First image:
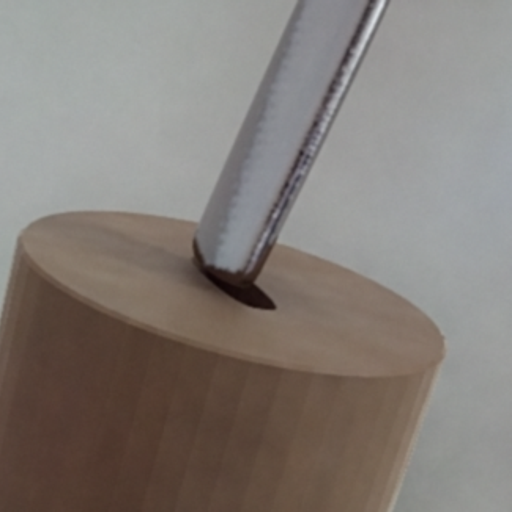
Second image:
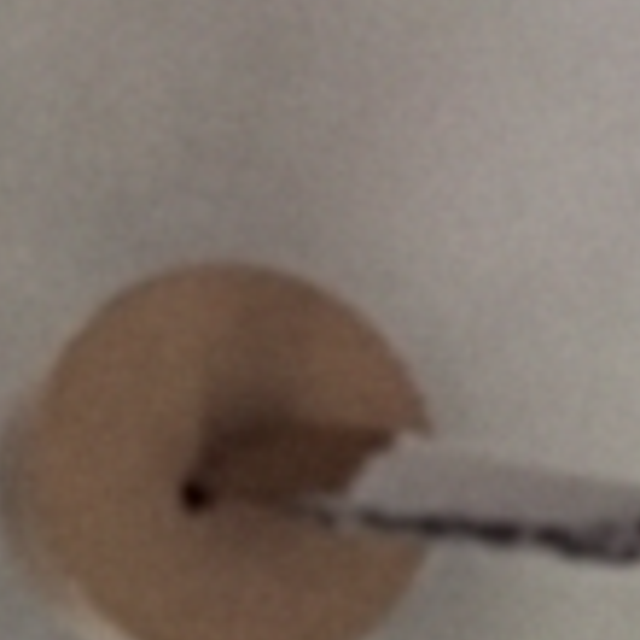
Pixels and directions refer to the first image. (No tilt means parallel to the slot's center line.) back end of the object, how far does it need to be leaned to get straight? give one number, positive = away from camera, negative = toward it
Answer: -5°
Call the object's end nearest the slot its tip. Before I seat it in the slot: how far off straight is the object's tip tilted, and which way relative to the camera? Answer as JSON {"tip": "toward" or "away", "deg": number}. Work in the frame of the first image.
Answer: {"tip": "toward", "deg": 5}
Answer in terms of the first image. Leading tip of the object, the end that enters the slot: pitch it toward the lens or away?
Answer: Away
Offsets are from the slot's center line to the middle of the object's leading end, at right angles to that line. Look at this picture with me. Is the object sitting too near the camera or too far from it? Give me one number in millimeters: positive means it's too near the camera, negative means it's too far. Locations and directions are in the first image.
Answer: +1.8 mm
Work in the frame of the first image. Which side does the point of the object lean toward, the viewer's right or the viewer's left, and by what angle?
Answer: The viewer's left, 9°
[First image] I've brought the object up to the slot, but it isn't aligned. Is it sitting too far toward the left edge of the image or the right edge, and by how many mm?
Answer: The left edge, 2.5 mm
